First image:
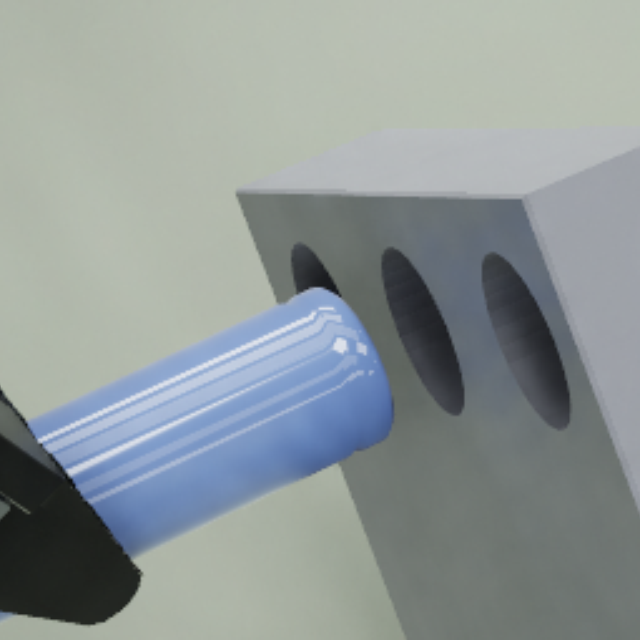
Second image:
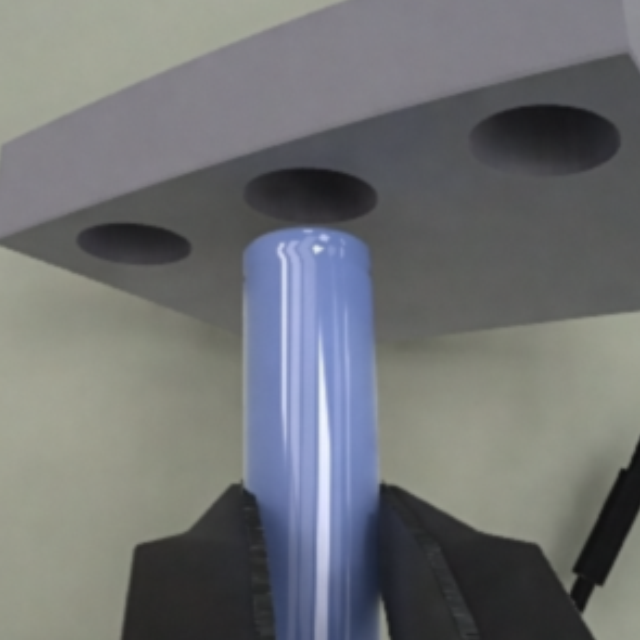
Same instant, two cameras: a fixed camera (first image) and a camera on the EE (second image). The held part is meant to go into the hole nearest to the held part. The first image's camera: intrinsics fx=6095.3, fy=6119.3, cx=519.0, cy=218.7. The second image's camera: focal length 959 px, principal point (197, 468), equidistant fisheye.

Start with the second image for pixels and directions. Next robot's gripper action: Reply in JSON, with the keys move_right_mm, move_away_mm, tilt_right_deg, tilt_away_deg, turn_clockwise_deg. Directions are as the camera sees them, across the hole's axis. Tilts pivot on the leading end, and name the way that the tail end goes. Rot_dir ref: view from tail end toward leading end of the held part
{"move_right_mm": 0.3, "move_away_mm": -0.3, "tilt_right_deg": -4, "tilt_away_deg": 1, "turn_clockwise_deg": 0}
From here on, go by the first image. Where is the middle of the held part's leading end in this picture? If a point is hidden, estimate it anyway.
(356, 360)
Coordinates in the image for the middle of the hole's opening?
(422, 331)
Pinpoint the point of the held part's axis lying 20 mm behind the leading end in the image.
(193, 437)
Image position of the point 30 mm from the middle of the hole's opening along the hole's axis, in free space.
(170, 438)
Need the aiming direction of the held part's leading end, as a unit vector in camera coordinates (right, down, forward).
[0.85, -0.40, 0.33]
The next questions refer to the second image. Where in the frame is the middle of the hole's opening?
(310, 197)
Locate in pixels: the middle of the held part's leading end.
(306, 248)
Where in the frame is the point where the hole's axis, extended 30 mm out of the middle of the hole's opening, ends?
(301, 401)
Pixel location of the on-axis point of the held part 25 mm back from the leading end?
(310, 422)
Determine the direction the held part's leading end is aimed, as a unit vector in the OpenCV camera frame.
[0.01, -0.99, 0.15]
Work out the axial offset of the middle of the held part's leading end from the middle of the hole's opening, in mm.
7.9
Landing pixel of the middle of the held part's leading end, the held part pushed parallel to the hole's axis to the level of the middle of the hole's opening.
(308, 198)
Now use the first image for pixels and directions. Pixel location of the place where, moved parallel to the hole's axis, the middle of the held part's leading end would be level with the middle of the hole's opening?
(421, 332)
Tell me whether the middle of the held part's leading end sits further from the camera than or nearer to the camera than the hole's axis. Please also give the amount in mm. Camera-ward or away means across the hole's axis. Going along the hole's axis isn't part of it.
0.4 mm further
